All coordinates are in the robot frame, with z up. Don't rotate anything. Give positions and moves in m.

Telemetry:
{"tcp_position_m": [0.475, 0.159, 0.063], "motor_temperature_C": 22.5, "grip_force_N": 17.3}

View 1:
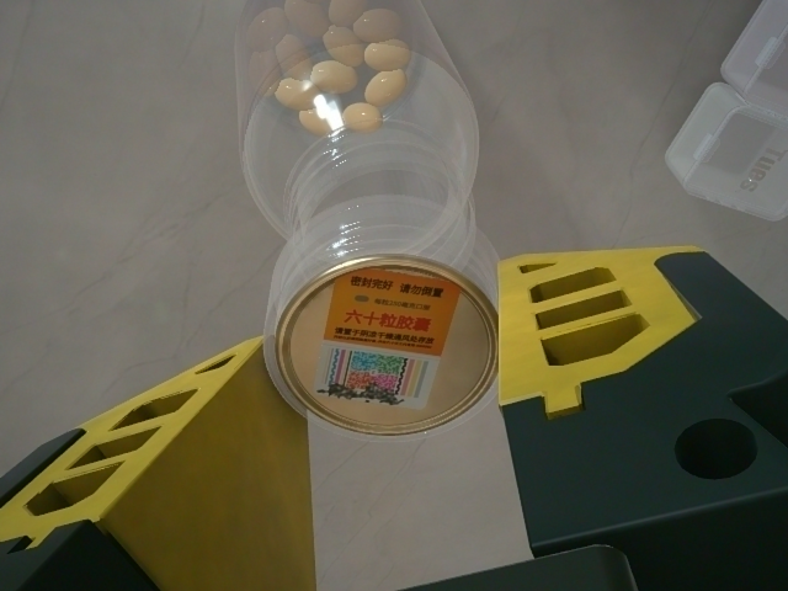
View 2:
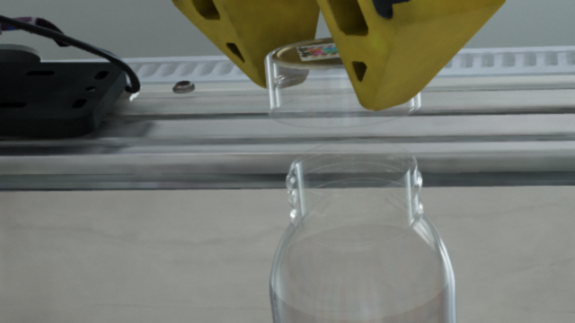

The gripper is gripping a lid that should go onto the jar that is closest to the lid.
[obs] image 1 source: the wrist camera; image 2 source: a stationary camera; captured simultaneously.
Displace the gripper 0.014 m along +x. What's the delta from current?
[0.014, 0.000, 0.000]
